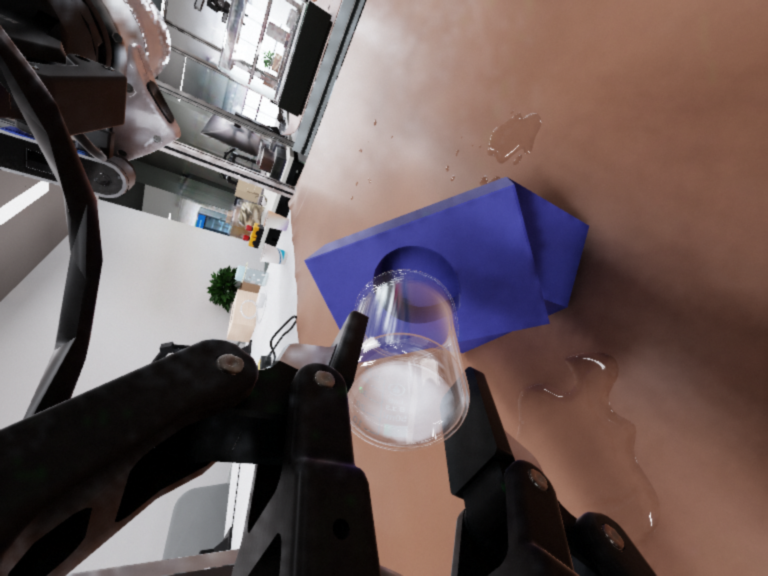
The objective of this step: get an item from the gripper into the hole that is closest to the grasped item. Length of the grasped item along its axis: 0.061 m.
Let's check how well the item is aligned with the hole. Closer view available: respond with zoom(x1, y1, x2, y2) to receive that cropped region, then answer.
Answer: zoom(240, 190, 550, 500)
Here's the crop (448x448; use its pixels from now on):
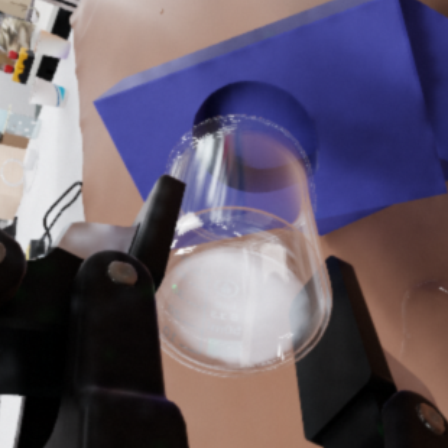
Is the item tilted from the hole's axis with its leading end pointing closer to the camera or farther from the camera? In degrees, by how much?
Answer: Farther, 4.0°
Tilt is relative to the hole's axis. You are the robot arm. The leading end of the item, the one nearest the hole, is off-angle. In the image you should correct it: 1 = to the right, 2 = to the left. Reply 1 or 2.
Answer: 1
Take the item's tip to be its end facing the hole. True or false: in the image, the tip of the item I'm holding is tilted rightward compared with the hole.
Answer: False
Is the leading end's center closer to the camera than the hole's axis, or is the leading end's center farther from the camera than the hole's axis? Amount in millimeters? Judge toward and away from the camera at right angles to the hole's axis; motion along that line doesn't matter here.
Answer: 0 mm
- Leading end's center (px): [242, 184]
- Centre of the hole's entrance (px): [256, 143]
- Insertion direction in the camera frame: [0.22, -0.42, 0.88]
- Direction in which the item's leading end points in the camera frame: [0.08, -0.40, 0.91]
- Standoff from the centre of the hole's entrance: 34 mm
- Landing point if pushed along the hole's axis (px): [255, 142]
